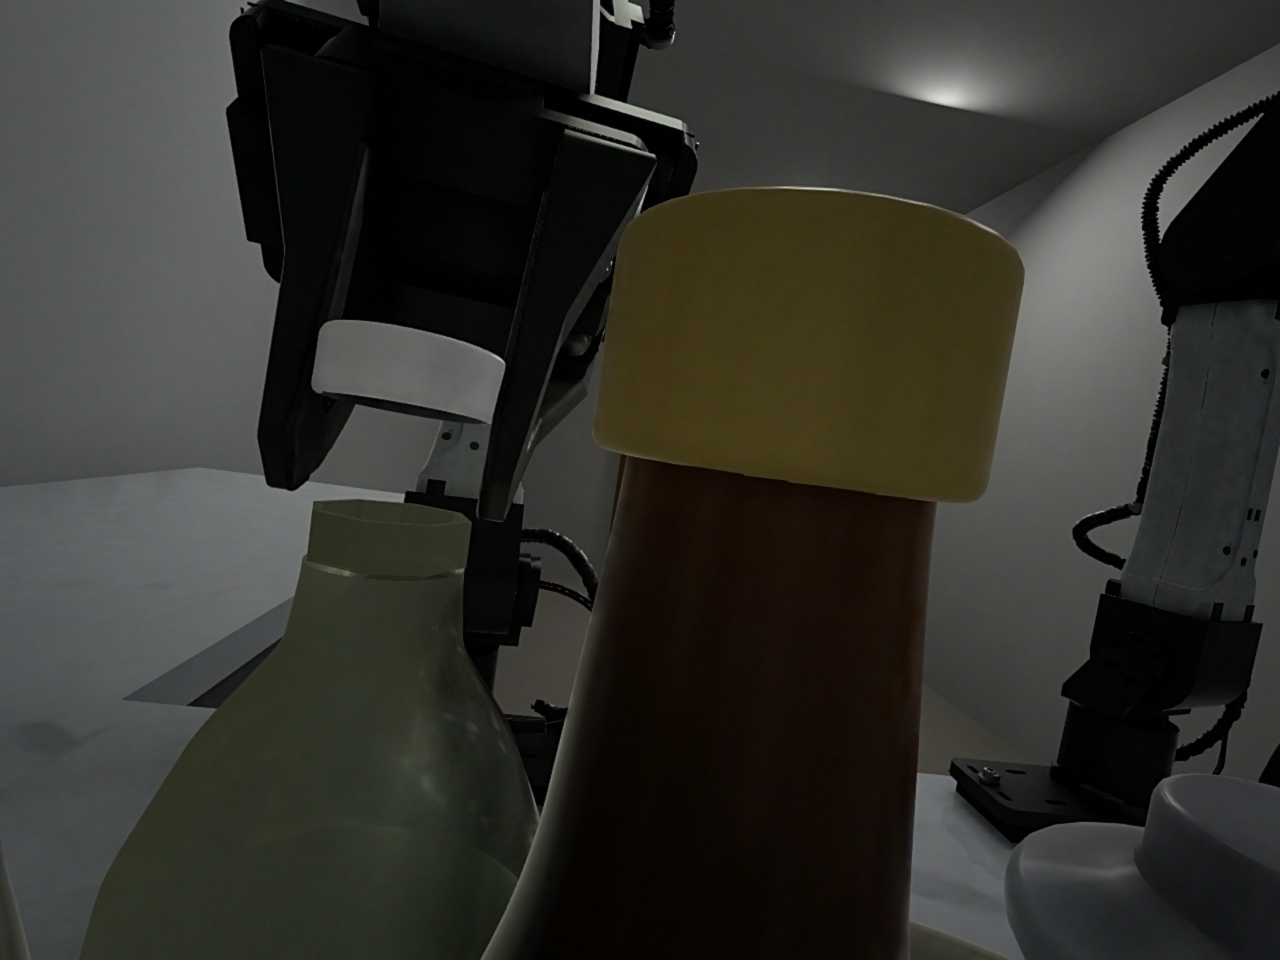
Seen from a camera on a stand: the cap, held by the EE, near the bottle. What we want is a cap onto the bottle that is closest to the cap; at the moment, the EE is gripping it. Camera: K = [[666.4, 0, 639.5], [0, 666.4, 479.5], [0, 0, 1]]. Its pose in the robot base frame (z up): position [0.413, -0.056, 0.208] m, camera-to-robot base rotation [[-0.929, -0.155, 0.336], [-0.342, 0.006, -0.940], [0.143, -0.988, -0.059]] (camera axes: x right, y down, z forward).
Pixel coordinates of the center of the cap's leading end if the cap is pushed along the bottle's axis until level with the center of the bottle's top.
(395, 506)
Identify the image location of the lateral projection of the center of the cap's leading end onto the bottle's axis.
(405, 410)
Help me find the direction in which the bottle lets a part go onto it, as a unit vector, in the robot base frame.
[0.00, 0.00, -1.00]
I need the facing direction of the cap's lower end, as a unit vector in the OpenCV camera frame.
[-0.16, 0.99, -0.02]
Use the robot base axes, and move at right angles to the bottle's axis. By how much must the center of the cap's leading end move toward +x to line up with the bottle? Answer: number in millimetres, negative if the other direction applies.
-3.7
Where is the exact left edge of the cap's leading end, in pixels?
(308, 391)
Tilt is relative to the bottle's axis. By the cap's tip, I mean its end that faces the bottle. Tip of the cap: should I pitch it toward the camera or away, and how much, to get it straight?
Away, 4°
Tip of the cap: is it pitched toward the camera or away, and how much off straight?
Toward, 4°
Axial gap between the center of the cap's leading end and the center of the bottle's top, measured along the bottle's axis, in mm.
17.0 mm
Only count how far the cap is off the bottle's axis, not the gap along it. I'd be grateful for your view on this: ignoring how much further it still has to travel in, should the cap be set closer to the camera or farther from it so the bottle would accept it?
closer
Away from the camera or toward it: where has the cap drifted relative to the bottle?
Away from it
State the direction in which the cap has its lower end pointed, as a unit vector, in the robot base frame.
[-0.01, 0.08, -1.00]
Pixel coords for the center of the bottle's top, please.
(393, 511)
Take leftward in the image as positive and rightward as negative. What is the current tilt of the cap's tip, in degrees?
2°
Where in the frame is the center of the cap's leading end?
(407, 410)
